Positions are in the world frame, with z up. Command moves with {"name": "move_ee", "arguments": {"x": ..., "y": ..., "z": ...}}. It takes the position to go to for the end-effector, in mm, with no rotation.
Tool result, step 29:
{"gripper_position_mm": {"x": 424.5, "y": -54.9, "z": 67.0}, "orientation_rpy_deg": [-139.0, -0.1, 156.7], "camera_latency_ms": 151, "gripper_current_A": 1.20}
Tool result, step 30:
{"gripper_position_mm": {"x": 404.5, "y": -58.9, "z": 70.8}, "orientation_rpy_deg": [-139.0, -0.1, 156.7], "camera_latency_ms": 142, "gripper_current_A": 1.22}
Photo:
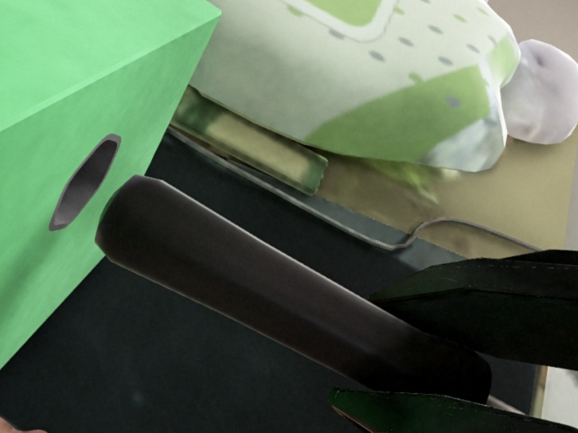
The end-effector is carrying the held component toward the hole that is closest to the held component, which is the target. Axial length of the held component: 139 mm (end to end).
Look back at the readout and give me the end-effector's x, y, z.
{"x": 404.5, "y": -58.9, "z": 70.8}
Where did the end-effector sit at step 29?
{"x": 424.5, "y": -54.9, "z": 67.0}
